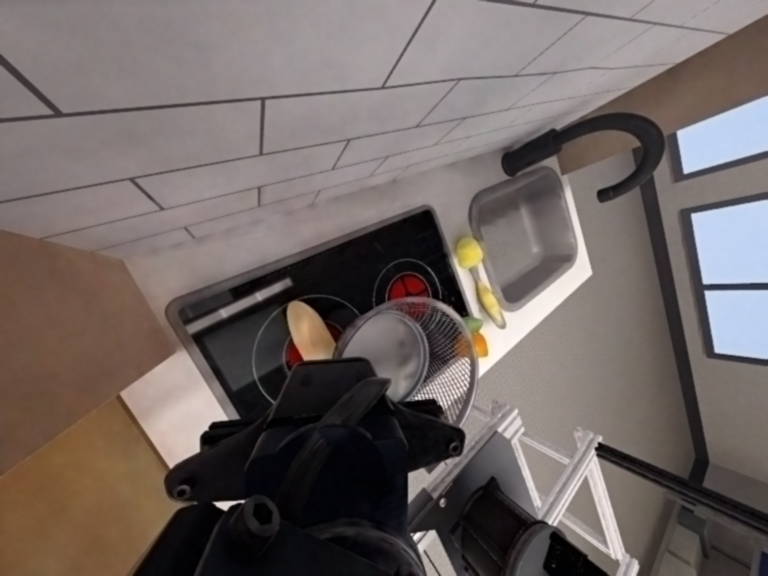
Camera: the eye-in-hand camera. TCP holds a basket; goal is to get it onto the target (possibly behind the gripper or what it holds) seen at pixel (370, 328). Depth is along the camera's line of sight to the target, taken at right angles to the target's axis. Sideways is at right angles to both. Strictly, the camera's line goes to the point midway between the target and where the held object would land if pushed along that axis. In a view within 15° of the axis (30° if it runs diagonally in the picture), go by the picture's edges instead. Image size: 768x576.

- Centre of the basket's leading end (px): (382, 359)
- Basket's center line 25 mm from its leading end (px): (395, 370)
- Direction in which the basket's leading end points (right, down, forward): [-0.41, -0.03, 0.91]
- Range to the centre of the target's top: 25.6 cm
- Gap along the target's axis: 51.7 mm
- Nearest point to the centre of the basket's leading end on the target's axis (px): (395, 335)
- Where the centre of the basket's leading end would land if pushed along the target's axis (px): (358, 347)
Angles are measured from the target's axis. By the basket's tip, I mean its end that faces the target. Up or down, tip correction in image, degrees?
Down 4°
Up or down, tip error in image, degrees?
Up 4°
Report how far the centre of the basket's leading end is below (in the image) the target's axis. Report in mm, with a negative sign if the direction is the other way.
22.5
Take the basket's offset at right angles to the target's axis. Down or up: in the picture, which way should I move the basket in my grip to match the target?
up
